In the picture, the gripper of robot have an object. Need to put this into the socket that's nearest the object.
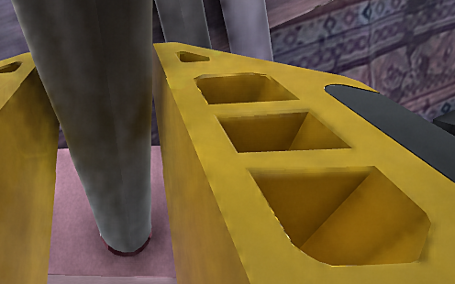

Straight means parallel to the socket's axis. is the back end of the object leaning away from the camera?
no
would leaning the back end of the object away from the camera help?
yes
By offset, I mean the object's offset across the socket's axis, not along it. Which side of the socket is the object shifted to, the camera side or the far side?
The camera side, 1.8 mm.
